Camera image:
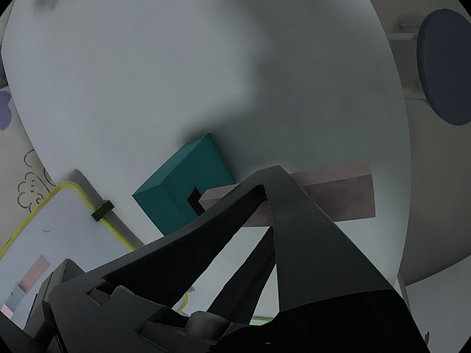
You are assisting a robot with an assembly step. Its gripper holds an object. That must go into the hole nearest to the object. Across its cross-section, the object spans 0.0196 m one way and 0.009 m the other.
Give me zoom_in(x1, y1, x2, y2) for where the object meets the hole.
zoom_in(130, 100, 340, 310)
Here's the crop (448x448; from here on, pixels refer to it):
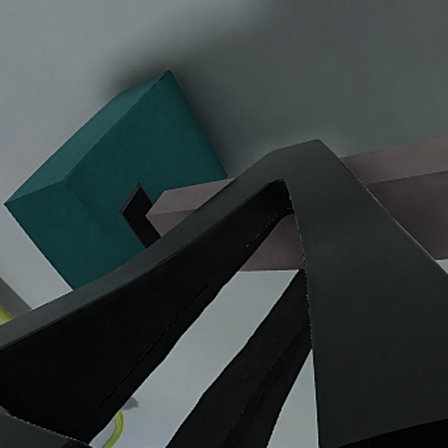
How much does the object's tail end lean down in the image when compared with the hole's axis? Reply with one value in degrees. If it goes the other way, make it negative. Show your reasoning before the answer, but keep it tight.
Leading end at [176, 232]
50 mm back along its center line: [375, 211]
If it were straight, that would be at [380, 179]
The difference has a component of 26.7 px down in the image
At about 5.19 px/mm, that's 26.7 / 5.19 = 5.1 mm
Its tail end leans asin(5.1 / 50) = 6° that way, so its leading end points up in the image
Final answer: 6
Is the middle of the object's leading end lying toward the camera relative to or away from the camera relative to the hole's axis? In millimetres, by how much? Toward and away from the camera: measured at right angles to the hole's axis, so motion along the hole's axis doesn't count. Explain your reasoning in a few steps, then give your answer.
Leading end at [176, 232], hole at [153, 231]
Gap along the axis ≈ 12.1 mm
Pushed straight in, it lands at [139, 240]
Its miss has a component of 16.2 px toward the camera
Scale that way ≈ 2.22 px/mm
Offset = 16.2 / 2.22 = 7.3 mm
Final answer: 7.3 mm toward
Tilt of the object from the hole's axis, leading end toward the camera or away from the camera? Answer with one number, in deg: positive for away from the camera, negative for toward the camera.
13
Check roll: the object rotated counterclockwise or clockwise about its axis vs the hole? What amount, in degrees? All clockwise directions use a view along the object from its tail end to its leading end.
2° counterclockwise
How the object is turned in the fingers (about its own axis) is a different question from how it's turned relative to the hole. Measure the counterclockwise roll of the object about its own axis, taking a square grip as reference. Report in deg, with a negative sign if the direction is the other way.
1
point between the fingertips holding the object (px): [323, 210]
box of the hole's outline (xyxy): [122, 186, 180, 276]
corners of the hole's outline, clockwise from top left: [140, 186], [180, 246], [167, 276], [122, 213]
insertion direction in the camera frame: [-0.87, 0.27, 0.41]
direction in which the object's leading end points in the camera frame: [-0.78, 0.17, 0.61]
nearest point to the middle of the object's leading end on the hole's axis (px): [190, 222]
